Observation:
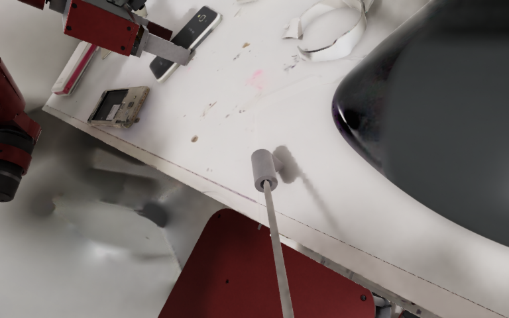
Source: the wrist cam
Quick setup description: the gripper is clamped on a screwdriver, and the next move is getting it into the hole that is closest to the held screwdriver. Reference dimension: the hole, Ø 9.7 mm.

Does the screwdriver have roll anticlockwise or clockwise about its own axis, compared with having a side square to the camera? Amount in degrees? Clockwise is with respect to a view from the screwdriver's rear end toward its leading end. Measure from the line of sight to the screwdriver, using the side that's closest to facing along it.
Unclear from this view: probably between 51° clockwise and 1° clockwise. I'd look again from closer, or from another side.

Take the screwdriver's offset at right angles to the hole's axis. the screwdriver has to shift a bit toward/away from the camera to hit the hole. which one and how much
away, 9.2 mm

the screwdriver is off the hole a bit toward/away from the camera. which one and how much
toward, 9.2 mm

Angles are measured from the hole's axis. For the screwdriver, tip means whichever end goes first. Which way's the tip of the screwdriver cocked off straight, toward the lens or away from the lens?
Away

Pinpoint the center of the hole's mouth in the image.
(266, 184)

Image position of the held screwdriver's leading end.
(265, 180)

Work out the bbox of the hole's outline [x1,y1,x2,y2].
[260, 179, 272, 188]

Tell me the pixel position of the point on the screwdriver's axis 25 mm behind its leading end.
(269, 203)

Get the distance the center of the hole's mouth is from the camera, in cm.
22.8 cm

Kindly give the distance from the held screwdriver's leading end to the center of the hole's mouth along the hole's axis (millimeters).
5.8

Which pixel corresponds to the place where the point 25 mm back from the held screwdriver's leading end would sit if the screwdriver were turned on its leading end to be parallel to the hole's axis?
(270, 204)

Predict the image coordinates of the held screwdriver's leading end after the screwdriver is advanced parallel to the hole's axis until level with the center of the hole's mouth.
(264, 175)
